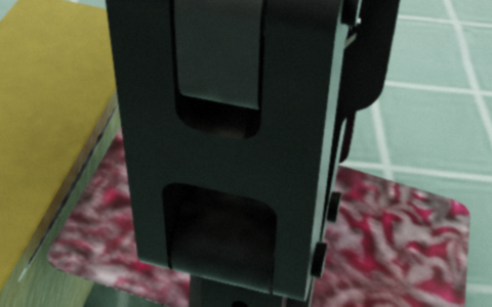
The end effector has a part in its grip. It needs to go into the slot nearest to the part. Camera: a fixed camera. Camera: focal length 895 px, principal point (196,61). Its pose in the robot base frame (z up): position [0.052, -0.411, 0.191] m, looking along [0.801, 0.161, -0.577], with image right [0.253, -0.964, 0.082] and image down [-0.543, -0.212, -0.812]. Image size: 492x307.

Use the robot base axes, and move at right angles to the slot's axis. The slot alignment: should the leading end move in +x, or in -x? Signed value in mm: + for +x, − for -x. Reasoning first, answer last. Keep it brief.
Move down in the image ≈ 1.0 mm, along [-0.70, 0.00, -0.71]
Move away from the camera ≈ -3.3 mm, along [0.71, 0.00, -0.70]
x: 1.0 × -0.7 + -3.3 × 0.71 = -3.0 mm
Answer: -3.0
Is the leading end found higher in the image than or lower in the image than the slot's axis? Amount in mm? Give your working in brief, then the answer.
Leading end at (91,176), slot at (78,177)
Gap along the axis ≈ 2.2 mm
Pushed straight in, it lands at (82,174)
Its miss has a component of 4.4 px up in the image
Scale that way ≈ 4.43 px/mm
Offset = 4.4 / 4.43 = 1.0 mm
Answer: higher, 1.0 mm
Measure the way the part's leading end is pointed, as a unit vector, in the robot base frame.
[0.03, 1.00, 0.06]
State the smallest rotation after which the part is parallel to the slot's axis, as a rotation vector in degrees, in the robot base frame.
[-4, 0, 2]
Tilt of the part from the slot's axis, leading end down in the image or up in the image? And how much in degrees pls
up, 4°
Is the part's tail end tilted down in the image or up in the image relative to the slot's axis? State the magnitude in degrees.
down, 4°
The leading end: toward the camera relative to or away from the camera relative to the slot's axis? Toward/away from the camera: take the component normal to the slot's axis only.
away
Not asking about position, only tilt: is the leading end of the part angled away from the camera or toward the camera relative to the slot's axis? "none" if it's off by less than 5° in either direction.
none
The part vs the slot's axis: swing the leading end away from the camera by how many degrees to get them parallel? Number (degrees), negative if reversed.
1
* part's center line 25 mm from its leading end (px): (195,208)
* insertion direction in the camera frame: [-0.96, -0.21, 0.16]
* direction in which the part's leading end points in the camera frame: [-0.95, -0.28, 0.15]
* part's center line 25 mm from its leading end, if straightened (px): (196,202)
